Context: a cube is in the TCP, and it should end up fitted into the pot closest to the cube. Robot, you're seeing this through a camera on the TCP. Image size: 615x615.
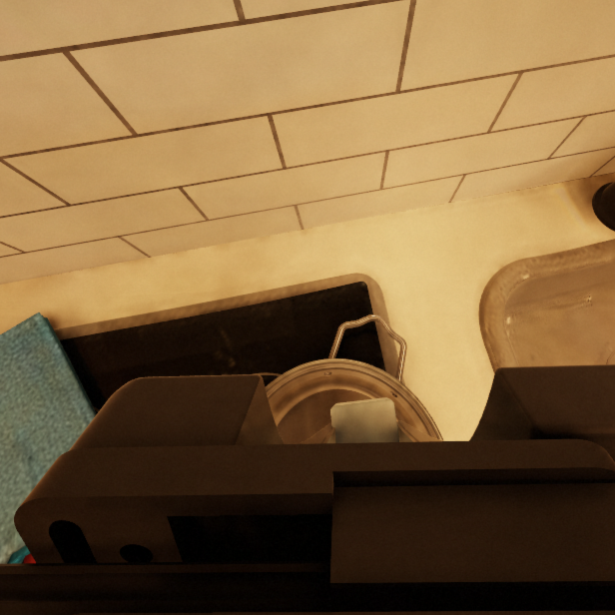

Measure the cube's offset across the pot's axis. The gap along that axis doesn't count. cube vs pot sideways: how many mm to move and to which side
12.4 mm, left

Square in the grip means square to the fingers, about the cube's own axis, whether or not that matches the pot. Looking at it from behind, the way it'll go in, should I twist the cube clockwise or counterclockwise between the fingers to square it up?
clockwise

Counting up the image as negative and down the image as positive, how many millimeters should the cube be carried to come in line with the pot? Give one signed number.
+21.4 mm

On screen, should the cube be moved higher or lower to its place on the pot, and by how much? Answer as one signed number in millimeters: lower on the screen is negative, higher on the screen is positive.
-21.4 mm

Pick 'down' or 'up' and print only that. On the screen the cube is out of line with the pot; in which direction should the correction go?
down
